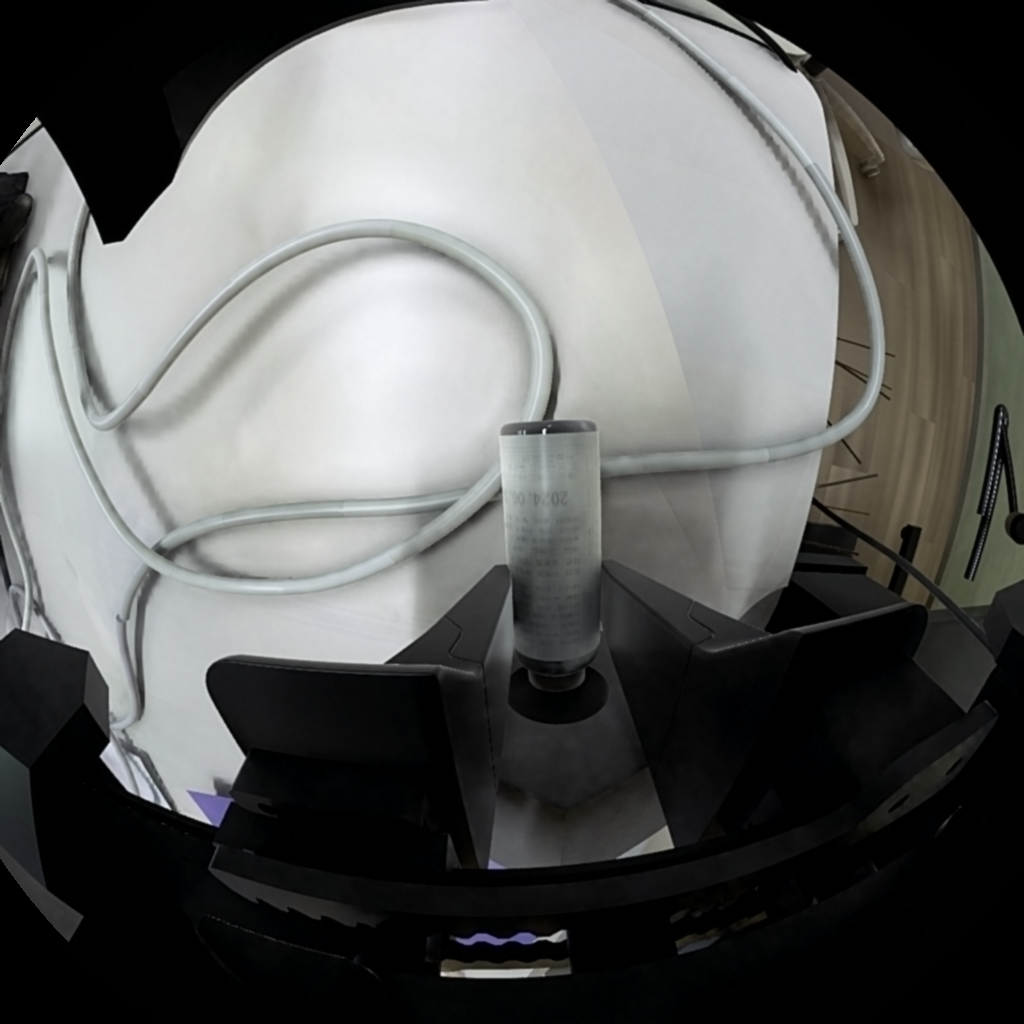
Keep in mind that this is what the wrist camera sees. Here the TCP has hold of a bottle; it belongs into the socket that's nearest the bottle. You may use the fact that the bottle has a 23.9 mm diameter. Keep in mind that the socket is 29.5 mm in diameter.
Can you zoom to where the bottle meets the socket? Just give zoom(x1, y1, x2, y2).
zoom(350, 330, 890, 870)
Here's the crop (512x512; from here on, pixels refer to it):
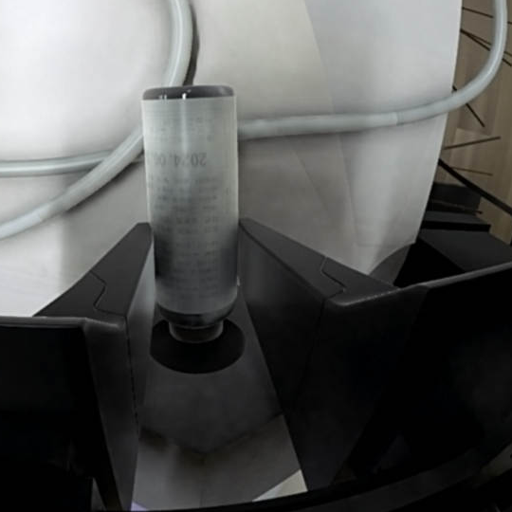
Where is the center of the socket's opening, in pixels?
(196, 340)
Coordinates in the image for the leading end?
(196, 328)
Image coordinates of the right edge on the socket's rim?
(245, 340)
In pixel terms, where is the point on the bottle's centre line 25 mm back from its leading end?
(194, 252)
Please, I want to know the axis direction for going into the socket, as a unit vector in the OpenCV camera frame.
[0.03, 0.96, 0.26]
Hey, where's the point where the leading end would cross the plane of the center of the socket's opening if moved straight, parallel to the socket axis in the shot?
(195, 333)
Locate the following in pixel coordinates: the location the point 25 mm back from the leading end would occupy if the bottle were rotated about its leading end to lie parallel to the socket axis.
(198, 255)
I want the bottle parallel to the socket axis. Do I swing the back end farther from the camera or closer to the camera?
Closer
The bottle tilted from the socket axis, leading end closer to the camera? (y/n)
Yes
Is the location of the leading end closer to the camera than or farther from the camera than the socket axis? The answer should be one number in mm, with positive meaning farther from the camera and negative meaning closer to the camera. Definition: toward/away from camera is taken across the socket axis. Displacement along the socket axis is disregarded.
3.3
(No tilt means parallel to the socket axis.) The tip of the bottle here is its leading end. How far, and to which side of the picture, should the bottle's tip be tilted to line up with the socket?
2.2° to the left
